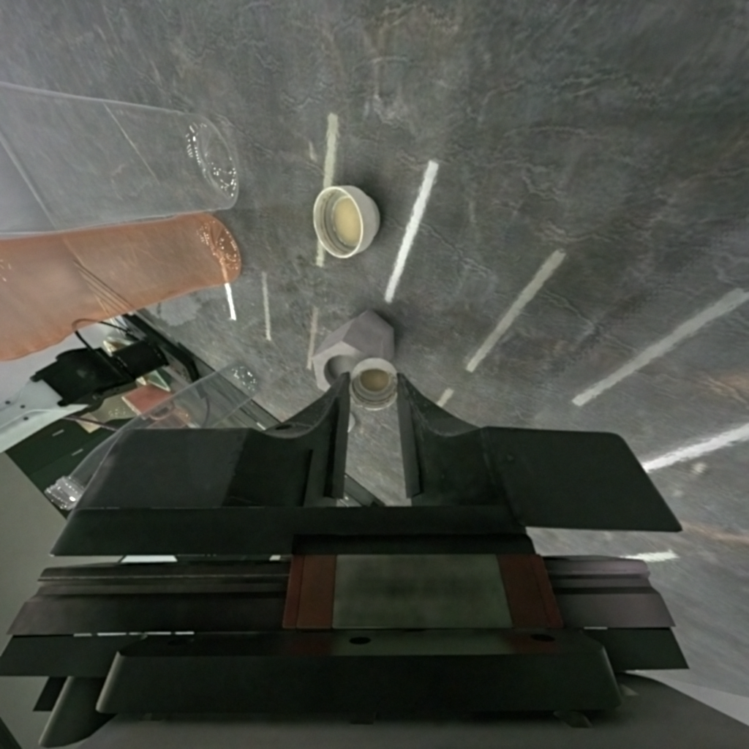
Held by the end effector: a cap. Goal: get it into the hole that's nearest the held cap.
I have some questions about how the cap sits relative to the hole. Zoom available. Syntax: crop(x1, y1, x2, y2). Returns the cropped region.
crop(290, 290, 460, 460)
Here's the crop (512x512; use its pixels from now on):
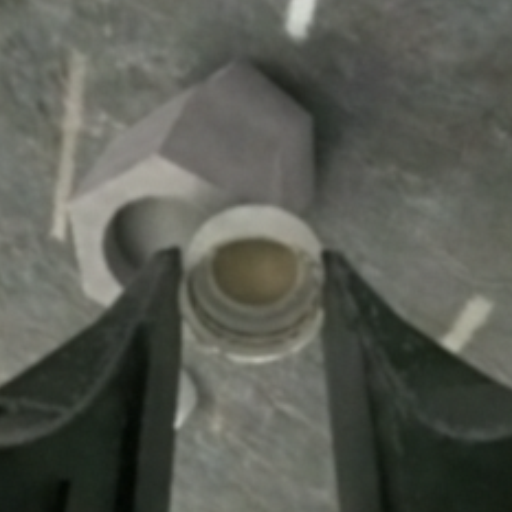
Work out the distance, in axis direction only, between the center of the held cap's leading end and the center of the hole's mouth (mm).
3.4
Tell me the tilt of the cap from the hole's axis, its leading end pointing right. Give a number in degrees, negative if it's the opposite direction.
-5
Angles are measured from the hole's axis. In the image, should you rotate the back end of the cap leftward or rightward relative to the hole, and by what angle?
Leftward, 5°
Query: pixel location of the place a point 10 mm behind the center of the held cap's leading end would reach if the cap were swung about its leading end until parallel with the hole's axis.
(248, 292)
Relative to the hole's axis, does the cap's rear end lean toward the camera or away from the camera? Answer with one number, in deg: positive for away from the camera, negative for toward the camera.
-6
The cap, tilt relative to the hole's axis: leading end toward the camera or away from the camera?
Away
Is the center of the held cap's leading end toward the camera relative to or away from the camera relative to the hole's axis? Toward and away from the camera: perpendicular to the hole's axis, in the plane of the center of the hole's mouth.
Toward
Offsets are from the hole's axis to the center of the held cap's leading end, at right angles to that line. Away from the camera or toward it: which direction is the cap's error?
Toward the camera.
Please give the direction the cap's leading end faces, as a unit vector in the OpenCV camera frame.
[0.01, -0.48, 0.88]
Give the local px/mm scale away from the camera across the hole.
3.7
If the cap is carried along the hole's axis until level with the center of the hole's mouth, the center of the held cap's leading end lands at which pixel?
(257, 256)
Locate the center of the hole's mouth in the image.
(169, 255)
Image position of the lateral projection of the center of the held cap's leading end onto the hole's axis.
(165, 264)
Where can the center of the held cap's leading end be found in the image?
(255, 265)
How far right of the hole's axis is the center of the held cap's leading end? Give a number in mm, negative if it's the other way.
18.3
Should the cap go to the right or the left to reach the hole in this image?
The left
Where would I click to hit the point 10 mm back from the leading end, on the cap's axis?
(254, 289)
